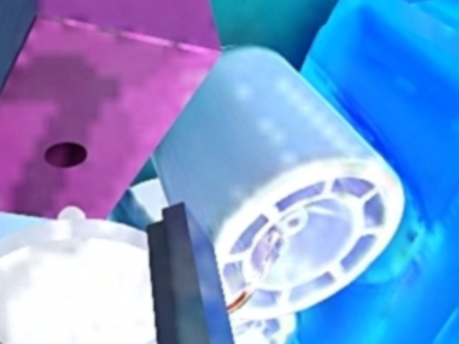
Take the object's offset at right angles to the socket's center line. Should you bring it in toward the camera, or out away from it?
In toward the camera
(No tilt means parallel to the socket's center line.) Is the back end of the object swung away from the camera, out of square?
No
